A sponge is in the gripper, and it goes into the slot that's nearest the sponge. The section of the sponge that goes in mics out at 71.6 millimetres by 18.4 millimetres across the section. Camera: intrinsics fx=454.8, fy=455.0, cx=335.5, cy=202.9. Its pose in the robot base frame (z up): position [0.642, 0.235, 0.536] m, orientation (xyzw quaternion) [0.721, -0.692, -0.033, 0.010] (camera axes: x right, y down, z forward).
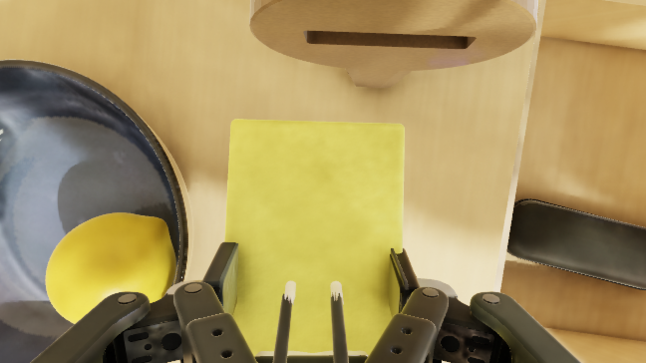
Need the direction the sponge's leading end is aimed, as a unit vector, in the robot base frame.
[0.99, 0.02, -0.13]

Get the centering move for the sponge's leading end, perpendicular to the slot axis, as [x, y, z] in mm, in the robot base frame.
[0.0, -28.2, -7.0]

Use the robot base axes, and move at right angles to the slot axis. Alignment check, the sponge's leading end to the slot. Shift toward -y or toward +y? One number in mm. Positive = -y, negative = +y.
28.2

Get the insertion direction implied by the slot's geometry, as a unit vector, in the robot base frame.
[1.00, 0.00, 0.00]

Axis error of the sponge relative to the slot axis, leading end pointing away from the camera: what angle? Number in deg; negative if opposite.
7

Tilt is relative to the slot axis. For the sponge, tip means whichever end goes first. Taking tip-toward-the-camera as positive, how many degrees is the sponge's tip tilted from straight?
-7 degrees

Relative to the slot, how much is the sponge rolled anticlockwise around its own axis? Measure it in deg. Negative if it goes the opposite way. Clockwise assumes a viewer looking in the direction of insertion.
-1

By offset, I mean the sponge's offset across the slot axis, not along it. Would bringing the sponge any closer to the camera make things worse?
Yes

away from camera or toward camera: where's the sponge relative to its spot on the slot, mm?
toward camera, 6.9 mm

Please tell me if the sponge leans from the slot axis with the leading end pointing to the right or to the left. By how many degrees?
1 deg left

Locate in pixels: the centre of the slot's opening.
(388, 40)

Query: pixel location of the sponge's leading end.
(318, 125)

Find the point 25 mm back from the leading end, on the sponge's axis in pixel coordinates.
(316, 183)

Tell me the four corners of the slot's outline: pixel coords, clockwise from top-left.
(302, 30), (478, 36), (465, 49), (306, 43)

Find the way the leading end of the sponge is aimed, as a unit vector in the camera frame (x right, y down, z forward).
[0.03, -1.00, 0.07]

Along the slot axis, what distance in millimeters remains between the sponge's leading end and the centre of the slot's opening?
38.3 mm

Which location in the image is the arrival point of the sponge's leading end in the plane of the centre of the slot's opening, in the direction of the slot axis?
(322, 33)
